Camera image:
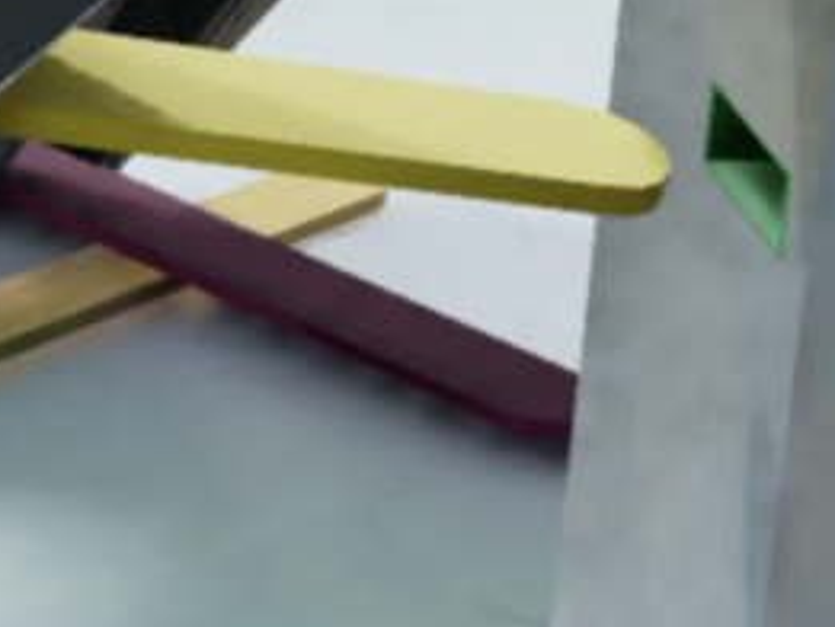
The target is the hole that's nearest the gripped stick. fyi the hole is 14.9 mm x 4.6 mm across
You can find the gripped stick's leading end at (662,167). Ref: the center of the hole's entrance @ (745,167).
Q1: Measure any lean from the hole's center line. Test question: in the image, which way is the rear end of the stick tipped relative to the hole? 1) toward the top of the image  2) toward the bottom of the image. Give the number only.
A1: 1

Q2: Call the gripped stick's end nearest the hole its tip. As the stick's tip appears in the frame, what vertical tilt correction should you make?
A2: Tip tilted up

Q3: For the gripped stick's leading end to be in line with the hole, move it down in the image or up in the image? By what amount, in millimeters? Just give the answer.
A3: 0.1 mm up

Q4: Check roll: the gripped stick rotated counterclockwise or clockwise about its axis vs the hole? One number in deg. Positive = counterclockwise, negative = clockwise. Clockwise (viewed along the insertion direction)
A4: -4.1

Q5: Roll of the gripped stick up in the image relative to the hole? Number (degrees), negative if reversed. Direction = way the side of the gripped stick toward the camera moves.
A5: -4.1

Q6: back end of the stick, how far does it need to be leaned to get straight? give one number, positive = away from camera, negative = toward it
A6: +3.9°

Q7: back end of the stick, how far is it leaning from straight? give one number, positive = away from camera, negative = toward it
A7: -3.9°
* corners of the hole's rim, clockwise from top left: (715,85), (787,175), (777,253), (706,161)
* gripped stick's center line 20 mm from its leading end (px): (321,120)
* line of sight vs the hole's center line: 73.0 degrees
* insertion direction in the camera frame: [0.96, 0.01, 0.27]
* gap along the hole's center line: 4.8 mm
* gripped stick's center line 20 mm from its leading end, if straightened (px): (312,162)
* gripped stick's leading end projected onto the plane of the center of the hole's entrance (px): (745,169)
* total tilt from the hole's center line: 7.8 degrees
